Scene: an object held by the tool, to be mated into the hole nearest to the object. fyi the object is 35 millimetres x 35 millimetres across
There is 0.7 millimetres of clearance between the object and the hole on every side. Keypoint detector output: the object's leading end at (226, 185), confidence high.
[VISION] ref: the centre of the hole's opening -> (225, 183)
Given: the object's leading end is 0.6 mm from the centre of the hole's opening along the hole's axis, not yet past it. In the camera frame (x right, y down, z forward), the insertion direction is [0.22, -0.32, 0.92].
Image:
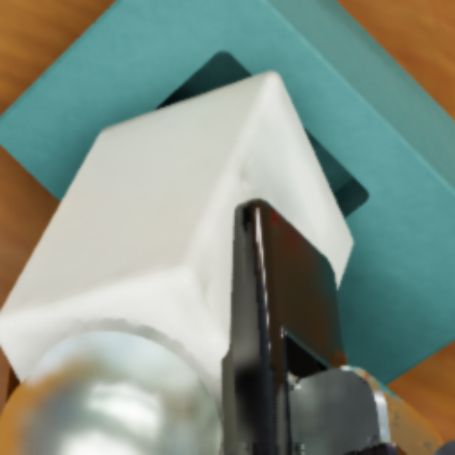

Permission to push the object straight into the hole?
No. Twist the object 21 deg counterclockwise, as seen from its back end. Then push it straight in.

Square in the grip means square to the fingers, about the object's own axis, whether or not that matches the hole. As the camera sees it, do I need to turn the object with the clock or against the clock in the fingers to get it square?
against

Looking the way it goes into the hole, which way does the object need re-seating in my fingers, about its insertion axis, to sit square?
Counterclockwise
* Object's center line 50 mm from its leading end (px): (148, 360)
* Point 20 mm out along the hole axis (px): (200, 242)
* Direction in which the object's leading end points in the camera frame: [0.23, -0.31, 0.92]
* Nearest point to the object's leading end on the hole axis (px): (224, 185)
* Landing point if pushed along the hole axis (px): (226, 183)
